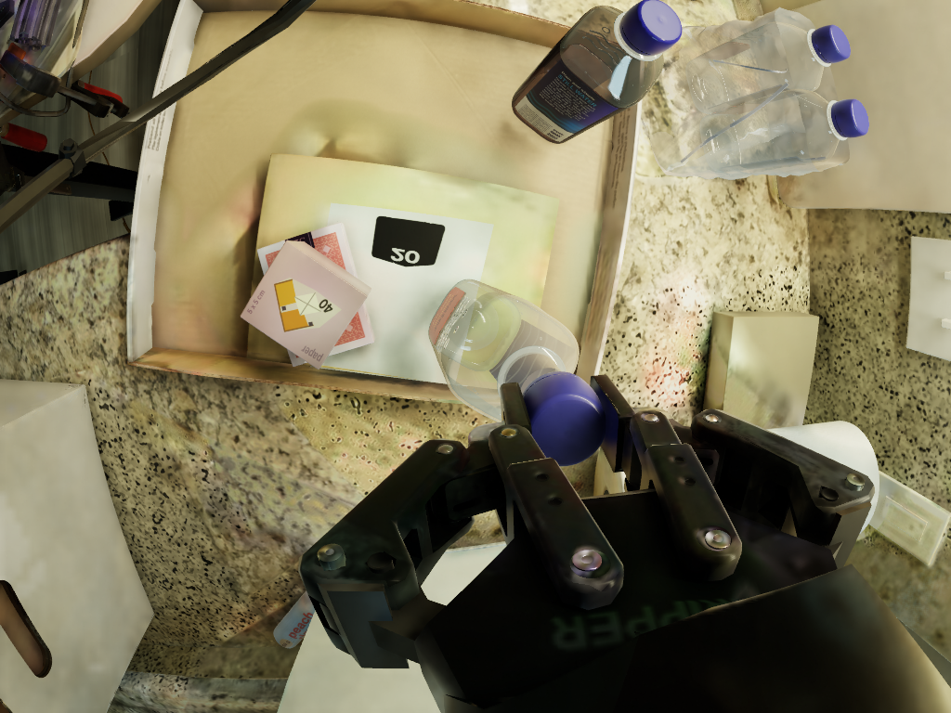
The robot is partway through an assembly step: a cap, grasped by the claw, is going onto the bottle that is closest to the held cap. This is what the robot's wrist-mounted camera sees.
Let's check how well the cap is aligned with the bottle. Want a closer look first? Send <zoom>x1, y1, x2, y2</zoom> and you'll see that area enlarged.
<zoom>470, 330, 600, 460</zoom>
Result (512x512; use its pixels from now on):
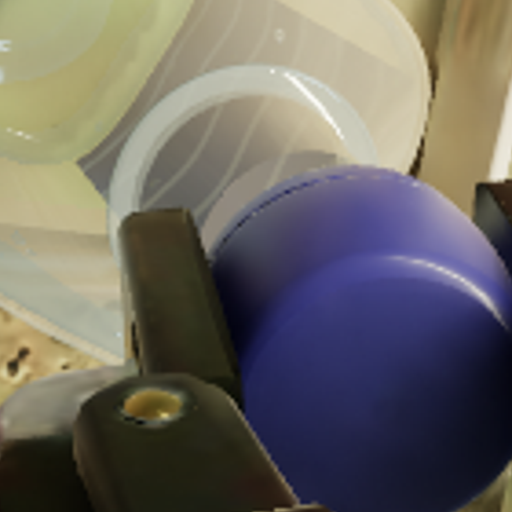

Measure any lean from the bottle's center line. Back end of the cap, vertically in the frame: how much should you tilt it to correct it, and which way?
5.0°, up

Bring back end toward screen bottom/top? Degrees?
Toward screen top, 5.0°

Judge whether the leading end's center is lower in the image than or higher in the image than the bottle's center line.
Higher

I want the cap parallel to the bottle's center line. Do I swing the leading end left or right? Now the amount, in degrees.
Left, 9.8°

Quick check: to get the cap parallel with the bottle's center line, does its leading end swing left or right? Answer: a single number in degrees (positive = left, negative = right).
+9.8
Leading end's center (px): [339, 301]
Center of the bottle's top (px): [300, 256]
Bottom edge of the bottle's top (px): [294, 357]
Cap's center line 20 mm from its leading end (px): [379, 399]
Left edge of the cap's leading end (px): [190, 301]
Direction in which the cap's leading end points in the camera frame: [-0.01, -0.33, 0.95]
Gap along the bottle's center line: 16 mm
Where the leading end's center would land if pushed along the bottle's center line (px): [285, 248]
